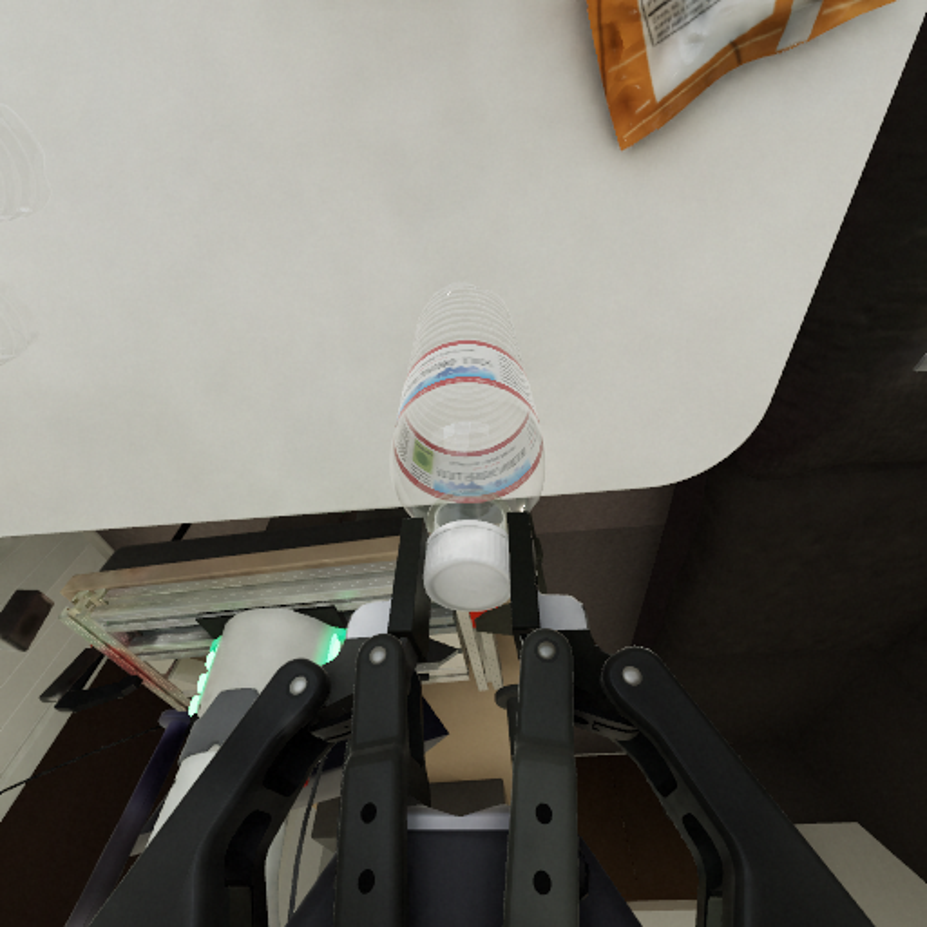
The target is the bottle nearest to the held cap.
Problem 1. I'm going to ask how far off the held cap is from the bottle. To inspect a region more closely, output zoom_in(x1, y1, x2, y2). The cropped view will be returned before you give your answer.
zoom_in(390, 450, 580, 640)
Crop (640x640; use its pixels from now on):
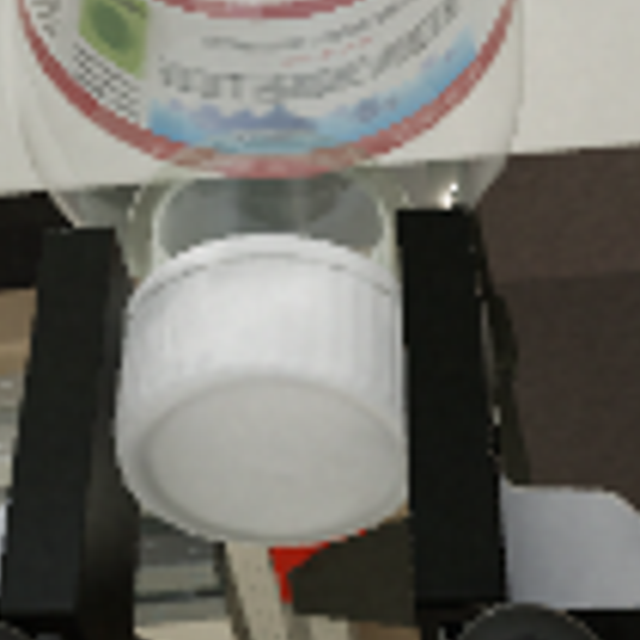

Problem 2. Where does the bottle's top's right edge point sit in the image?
(415, 241)

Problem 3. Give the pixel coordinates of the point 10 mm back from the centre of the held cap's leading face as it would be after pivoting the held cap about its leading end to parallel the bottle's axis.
(273, 422)

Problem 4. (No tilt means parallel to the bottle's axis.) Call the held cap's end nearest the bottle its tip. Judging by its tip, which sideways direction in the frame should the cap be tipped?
Left

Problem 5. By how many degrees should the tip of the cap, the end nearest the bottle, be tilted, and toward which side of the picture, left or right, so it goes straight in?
3° to the left

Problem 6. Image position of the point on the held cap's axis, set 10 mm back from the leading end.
(268, 422)

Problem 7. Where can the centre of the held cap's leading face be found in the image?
(271, 335)

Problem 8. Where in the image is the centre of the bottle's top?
(270, 245)

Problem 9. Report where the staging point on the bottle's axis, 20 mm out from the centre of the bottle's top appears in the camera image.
(274, 406)

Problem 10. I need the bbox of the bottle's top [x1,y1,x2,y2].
[126, 138, 413, 339]

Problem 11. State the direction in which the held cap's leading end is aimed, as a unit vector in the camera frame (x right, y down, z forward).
[0.04, -0.63, 0.77]

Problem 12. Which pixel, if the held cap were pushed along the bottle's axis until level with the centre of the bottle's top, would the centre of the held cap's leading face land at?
(269, 248)

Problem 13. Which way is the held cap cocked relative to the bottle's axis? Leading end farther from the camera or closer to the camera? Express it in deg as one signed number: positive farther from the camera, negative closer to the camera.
0

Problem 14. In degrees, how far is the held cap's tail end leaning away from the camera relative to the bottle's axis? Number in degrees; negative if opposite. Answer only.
0

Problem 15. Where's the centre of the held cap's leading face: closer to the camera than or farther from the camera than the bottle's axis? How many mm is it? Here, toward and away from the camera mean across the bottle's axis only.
Farther, 0.5 mm

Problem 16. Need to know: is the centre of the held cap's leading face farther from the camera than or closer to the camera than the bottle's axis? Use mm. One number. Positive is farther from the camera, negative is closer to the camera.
0.5
